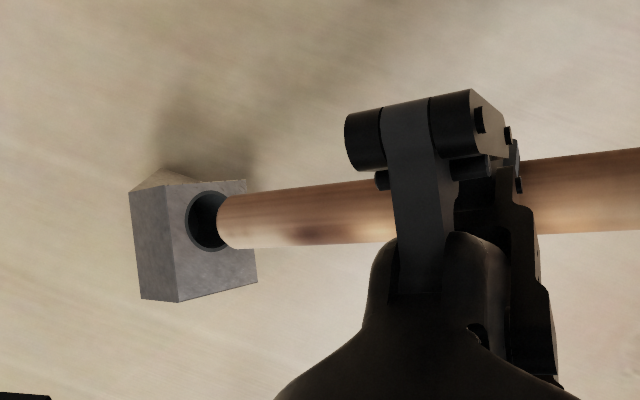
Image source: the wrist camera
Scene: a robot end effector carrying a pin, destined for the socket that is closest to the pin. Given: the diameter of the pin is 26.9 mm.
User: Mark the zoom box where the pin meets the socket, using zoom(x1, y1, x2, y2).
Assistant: zoom(100, 70, 410, 380)
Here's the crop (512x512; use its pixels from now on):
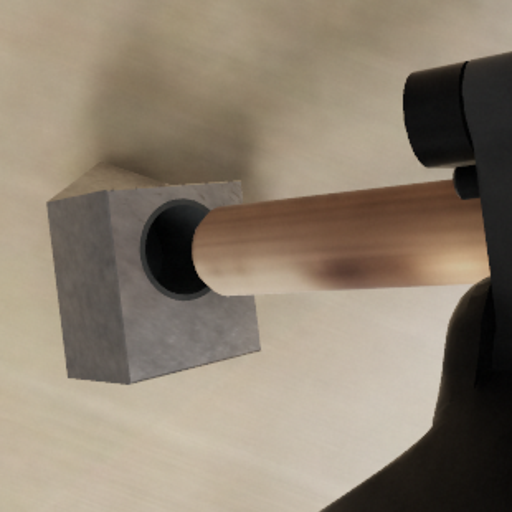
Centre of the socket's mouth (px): [185, 249]
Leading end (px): [216, 251]
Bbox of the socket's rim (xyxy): [145, 204, 222, 294]
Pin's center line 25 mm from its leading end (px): [283, 246]
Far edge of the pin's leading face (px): [241, 249]
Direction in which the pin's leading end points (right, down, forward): [-0.86, 0.09, 0.51]
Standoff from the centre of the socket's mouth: 17.3 mm
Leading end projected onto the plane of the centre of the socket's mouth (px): [184, 254]

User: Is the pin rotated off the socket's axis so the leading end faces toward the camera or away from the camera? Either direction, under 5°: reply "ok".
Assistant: Toward

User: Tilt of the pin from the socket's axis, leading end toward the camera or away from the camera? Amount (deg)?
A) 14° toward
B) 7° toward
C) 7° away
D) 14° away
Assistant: A

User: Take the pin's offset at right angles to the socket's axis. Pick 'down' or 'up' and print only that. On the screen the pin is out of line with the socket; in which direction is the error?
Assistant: down
